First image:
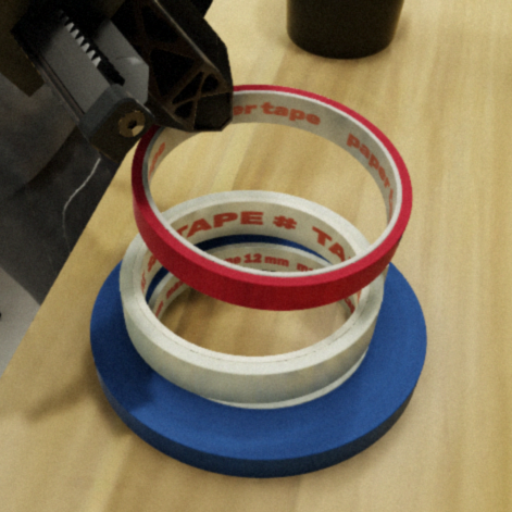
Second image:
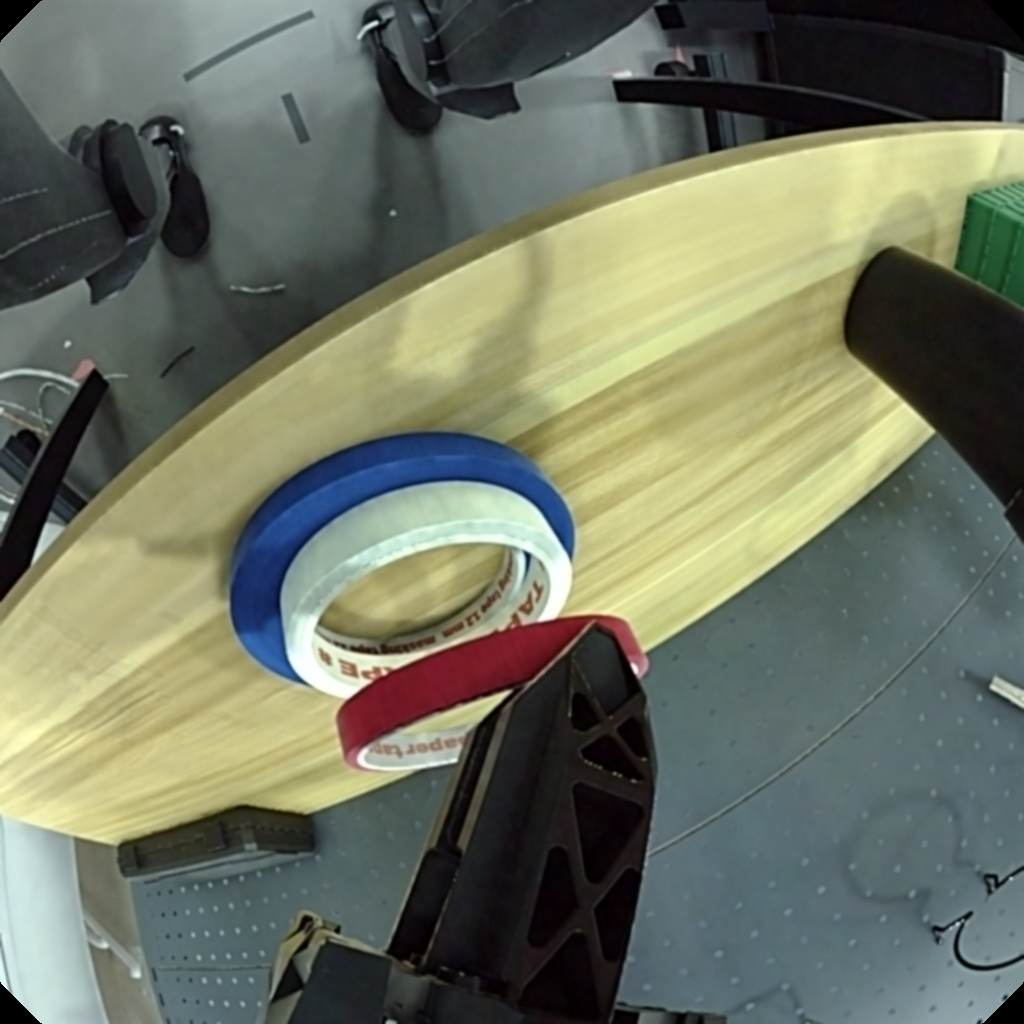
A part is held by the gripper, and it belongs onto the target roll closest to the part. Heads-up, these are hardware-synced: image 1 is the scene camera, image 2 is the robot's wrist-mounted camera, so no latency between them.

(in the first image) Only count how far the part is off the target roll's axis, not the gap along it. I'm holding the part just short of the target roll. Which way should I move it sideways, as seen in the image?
Left.
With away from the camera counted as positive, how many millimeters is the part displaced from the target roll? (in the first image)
5.8 mm
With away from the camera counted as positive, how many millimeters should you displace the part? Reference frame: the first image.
-5.8 mm
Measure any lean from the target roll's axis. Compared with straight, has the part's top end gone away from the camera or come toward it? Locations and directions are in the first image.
Toward
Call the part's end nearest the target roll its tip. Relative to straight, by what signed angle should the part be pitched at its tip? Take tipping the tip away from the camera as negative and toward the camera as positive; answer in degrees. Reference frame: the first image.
+7°
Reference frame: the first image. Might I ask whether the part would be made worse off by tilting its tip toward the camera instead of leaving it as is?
No
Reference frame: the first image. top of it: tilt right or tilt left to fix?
left
